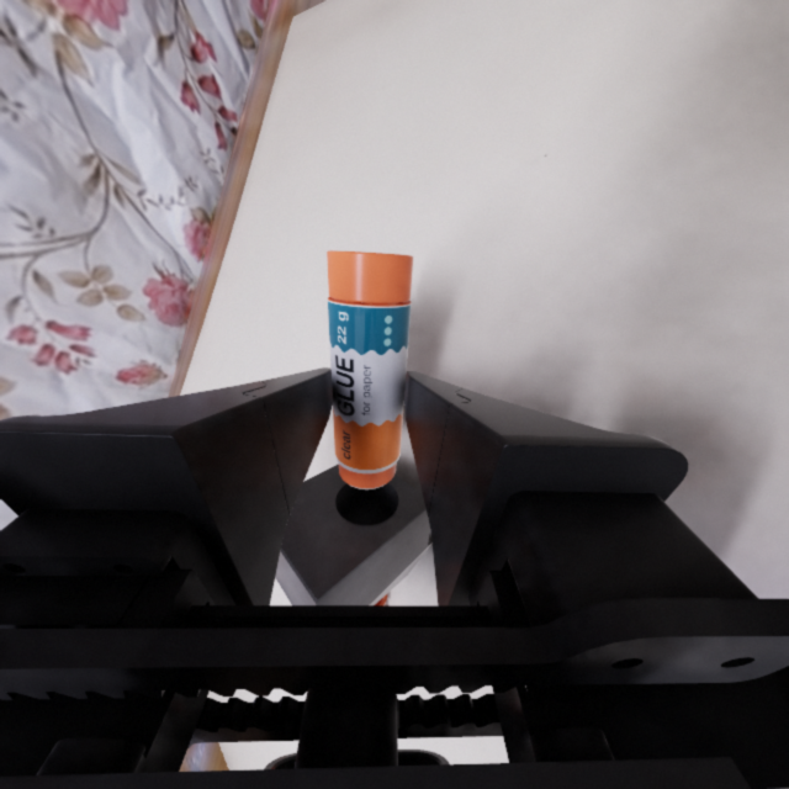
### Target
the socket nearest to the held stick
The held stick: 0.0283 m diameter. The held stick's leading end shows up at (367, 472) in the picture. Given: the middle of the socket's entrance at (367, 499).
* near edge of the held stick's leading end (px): (367, 491)
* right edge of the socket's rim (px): (398, 498)
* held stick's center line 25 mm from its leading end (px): (368, 425)
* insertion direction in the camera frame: [-0.06, 0.91, 0.42]

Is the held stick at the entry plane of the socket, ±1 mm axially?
no
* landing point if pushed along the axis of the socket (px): (367, 495)
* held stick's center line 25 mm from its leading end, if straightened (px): (368, 425)

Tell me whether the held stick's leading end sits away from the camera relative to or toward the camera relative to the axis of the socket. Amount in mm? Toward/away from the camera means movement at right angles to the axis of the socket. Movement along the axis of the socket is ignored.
away, 2 mm

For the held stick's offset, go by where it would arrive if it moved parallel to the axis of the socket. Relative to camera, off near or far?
Far

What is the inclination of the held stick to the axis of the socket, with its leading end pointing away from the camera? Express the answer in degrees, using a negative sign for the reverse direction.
0

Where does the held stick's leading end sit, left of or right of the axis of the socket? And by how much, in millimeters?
0 mm

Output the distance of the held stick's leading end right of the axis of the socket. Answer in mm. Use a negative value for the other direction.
0
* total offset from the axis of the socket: 2 mm
